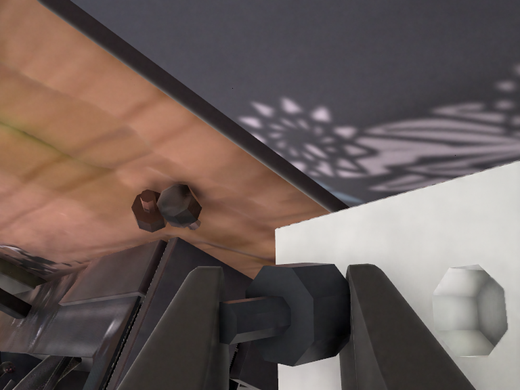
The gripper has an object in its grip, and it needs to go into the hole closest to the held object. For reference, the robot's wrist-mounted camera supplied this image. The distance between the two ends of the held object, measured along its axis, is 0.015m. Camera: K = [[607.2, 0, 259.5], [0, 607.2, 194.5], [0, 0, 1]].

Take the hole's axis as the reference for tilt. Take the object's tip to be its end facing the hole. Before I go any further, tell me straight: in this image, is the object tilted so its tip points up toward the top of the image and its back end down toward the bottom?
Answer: Yes

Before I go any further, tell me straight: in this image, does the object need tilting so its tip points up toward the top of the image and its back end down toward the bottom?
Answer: No

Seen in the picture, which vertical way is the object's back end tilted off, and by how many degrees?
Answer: Down, 6°

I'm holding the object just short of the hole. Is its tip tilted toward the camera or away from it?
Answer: Away from the camera.

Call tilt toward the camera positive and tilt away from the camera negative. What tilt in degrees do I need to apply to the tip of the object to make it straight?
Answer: +11°

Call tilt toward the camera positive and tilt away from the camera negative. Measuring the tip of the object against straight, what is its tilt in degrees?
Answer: -11°

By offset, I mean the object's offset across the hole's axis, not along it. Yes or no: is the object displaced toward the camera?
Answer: No

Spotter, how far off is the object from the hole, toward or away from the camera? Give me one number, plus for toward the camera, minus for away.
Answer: -2 mm

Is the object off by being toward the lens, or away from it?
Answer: Away from the lens, 2 mm.
